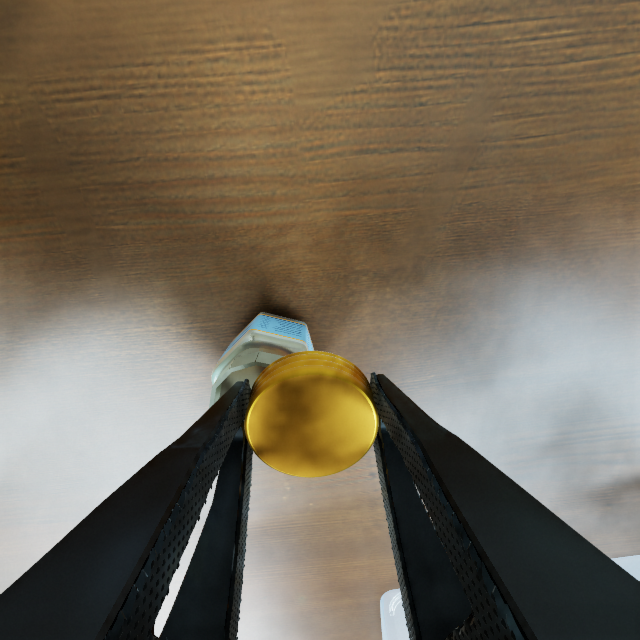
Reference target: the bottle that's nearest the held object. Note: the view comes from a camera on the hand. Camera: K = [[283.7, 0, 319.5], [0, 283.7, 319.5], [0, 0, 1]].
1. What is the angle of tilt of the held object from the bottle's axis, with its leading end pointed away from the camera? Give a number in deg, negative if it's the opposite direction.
-2.7
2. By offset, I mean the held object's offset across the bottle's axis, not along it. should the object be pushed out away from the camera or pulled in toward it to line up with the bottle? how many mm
pushed out away from the camera, 6.2 mm
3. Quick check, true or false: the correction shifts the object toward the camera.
False
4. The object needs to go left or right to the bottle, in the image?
Left
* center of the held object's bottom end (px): (311, 405)
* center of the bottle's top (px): (260, 407)
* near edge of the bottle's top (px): (264, 362)
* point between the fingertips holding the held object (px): (311, 393)
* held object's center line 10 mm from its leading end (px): (312, 426)
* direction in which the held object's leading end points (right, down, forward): [-0.04, -0.35, 0.93]
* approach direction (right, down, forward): [-0.03, -0.31, 0.95]
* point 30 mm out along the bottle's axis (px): (240, 480)
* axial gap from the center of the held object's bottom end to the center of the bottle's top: 4.3 mm
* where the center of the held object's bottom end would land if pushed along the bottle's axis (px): (311, 397)
